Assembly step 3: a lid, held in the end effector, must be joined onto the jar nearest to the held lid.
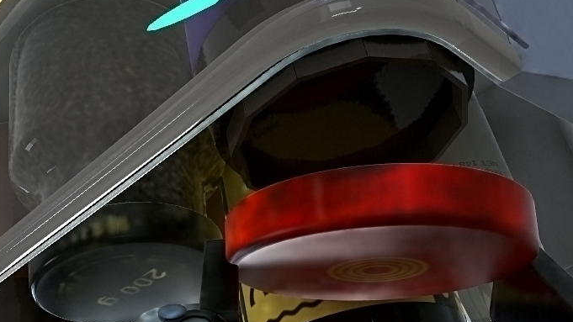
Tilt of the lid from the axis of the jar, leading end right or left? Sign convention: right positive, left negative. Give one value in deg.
12
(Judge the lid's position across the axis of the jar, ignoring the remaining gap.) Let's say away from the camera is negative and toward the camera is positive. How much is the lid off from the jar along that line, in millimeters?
+4.5 mm
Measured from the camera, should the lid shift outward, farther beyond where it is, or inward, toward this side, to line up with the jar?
Outward
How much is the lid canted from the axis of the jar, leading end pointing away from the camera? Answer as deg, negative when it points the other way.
-7
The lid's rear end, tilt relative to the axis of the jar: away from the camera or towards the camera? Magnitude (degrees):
away, 7 degrees
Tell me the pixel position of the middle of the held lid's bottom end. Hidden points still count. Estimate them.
(373, 220)
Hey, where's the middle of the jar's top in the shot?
(350, 141)
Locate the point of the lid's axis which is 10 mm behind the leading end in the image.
(377, 265)
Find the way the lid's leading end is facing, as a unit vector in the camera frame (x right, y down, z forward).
[0.00, -0.94, 0.35]
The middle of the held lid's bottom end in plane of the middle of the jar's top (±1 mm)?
no
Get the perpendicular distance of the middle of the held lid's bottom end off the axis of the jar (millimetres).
4.5 mm
